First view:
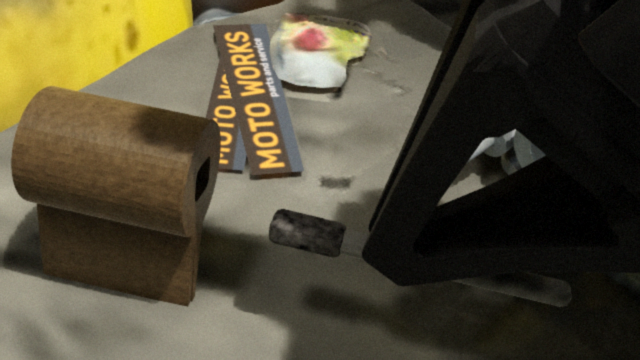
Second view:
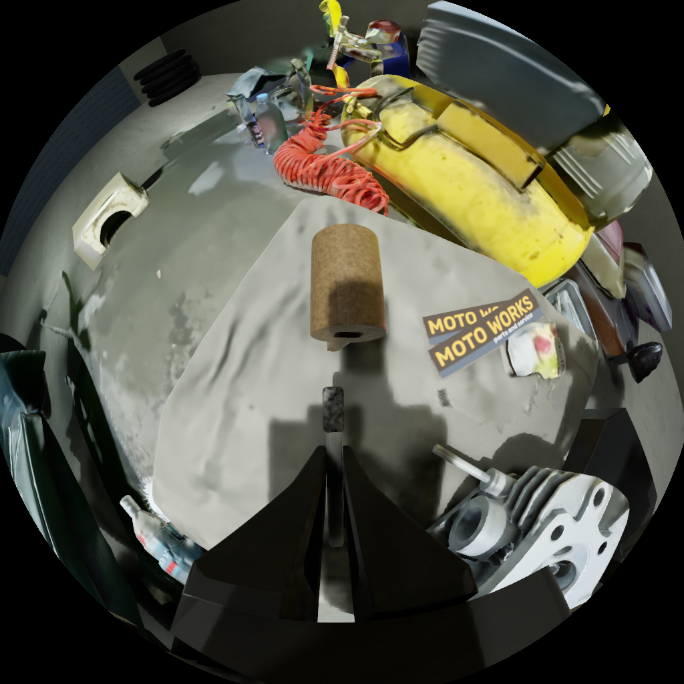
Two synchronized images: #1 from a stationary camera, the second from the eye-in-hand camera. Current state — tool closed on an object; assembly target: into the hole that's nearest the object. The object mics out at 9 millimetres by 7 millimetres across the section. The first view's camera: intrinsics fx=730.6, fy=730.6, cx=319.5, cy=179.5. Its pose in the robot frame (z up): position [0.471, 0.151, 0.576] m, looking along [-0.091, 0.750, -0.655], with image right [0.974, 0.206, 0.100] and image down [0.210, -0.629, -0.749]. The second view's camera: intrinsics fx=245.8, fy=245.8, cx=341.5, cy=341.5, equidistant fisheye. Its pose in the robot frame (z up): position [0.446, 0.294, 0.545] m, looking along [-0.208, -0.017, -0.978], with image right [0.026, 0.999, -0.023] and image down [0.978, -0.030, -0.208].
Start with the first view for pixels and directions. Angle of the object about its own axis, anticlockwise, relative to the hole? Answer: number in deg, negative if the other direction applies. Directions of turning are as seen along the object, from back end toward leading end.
4
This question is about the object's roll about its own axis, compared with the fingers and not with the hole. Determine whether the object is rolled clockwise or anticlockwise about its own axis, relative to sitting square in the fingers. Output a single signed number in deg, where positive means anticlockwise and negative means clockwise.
-6
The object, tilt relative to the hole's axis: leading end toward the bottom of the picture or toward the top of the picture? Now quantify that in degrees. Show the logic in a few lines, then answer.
Leading end at [271, 224]
50 mm back along its center line: [455, 268]
If it were straight, that would be at [456, 265]
The difference has a component of 2.9 px toward the bottom of the picture
At about 3.83 px/mm, that's 2.9 / 3.83 = 0.8 mm
Its back end leans asin(0.8 / 50) = 1° that way, so its leading end points toward the top of the picture
Answer: Up, 1°
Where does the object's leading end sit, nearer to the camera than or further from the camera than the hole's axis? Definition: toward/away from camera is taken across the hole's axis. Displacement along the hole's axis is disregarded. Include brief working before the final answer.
The first view: leading end at [271, 224], hole at [202, 178]
The second view: leading end at [332, 386], hole at [348, 335]
Let g be the gap along the axis, d the offset away from the first view's camera, and s the offset downward in the first view
s ≈ 8.0 mm
In the first view it looks 20.4 mm out along the axis: 0.97 g + 0.24 d = 20.4
In the second view it looks -7.5 mm across the axis (right is positive): 0.71 d - 0.7 s = -7.5
Solving: g = 21.7 mm, d = -2.7 mm
Answer: Nearer
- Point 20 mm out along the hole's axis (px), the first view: [273, 194]
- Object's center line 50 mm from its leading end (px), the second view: [334, 494]
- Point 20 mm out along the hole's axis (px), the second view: [349, 381]
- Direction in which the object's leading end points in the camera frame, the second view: [-0.02, -0.98, 0.20]
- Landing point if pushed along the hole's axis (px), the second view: [331, 337]
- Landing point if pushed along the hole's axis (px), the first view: [193, 207]
